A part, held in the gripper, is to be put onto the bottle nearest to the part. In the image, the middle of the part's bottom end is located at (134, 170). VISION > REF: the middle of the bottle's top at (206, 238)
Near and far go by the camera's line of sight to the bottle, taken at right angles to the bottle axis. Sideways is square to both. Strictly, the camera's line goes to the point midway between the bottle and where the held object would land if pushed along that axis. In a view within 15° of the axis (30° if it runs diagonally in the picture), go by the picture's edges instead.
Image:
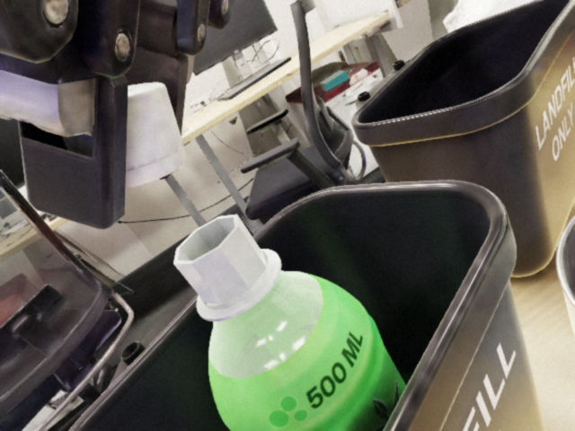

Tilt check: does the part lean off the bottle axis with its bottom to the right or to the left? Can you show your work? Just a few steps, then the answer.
Bottom at (134, 170)
10 mm back along its center line: (121, 135)
If it were straight, that would be at (110, 139)
The difference has a component of 11.4 px to the right
At about 3.86 px/mm, that's 11.4 / 3.86 = 3.0 mm
Its top leans asin(3.0 / 10) = 17° that way, so its bottom points to the left
Answer: left
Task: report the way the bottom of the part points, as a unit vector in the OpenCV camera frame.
[0.15, 0.88, 0.46]
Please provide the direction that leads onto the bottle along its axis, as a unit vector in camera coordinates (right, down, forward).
[0.46, 0.78, 0.42]
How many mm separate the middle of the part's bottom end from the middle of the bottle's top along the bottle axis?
28.5 mm
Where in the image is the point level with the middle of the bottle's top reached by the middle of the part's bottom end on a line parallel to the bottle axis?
(192, 246)
